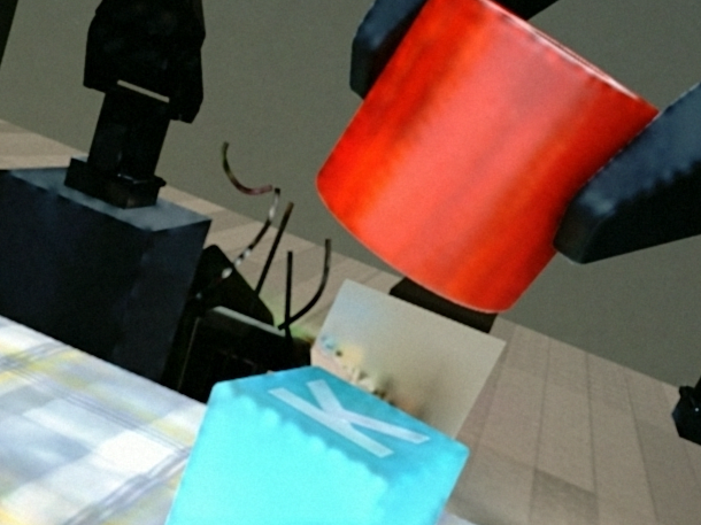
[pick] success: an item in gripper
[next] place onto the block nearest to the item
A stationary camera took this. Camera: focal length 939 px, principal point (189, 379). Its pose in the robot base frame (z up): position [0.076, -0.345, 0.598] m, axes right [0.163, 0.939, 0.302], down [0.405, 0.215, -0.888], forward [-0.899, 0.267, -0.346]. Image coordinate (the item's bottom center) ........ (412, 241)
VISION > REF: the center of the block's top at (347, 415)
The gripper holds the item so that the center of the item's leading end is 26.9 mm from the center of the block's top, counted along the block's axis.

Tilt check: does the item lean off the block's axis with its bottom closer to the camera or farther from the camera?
farther
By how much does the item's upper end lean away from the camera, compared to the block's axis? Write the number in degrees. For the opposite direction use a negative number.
-7
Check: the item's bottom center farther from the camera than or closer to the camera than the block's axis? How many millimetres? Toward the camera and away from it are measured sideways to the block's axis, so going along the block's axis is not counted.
closer, 3 mm
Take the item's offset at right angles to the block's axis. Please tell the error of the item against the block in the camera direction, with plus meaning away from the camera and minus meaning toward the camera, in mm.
-3 mm
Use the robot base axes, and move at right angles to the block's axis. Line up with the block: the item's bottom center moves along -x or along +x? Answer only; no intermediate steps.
-x
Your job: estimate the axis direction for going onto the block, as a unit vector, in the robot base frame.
[0.00, 0.00, -1.00]
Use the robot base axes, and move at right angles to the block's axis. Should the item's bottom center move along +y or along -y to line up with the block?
+y
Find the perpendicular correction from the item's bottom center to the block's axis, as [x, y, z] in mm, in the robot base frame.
[-2.3, 2.0, 0.0]
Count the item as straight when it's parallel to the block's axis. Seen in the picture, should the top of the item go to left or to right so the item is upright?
left
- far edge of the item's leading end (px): (426, 217)
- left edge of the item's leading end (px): (315, 177)
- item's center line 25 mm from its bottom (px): (536, 70)
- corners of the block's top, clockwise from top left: (211, 380), (316, 362), (474, 448), (387, 486)
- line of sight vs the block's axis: 71 degrees
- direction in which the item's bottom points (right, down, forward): [-0.47, 0.74, 0.48]
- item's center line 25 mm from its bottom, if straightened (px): (491, 48)
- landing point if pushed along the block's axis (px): (339, 420)
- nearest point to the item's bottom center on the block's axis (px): (419, 240)
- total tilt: 15 degrees
